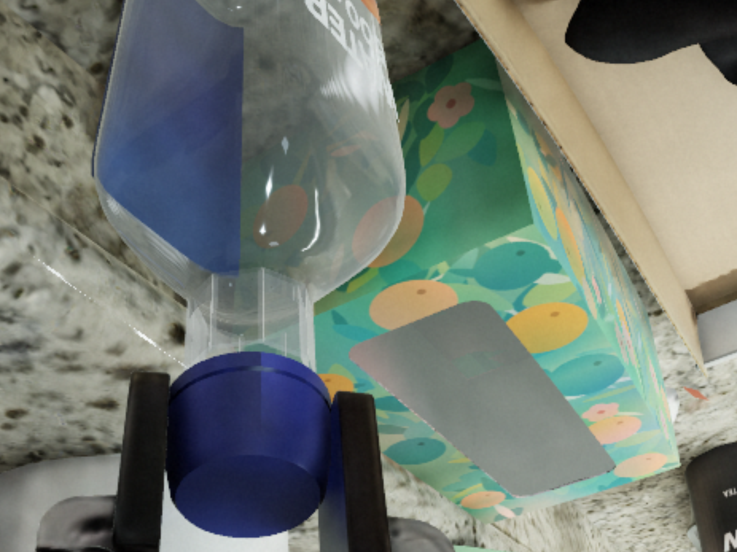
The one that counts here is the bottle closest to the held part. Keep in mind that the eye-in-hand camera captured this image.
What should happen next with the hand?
Swing the held part's rear end 12° farther from the camera, pivoting on its leading end. Then slide it straight on.
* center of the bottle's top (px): [250, 376]
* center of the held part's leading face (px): [247, 406]
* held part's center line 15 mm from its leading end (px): [248, 469]
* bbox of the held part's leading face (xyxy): [163, 347, 330, 458]
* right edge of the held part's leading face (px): [331, 406]
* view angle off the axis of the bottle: 58°
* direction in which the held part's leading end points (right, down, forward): [0.01, -0.68, 0.73]
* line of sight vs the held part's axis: 48°
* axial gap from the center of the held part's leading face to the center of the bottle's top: 6.9 mm
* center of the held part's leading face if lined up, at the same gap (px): [250, 407]
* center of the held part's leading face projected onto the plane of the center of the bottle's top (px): [247, 376]
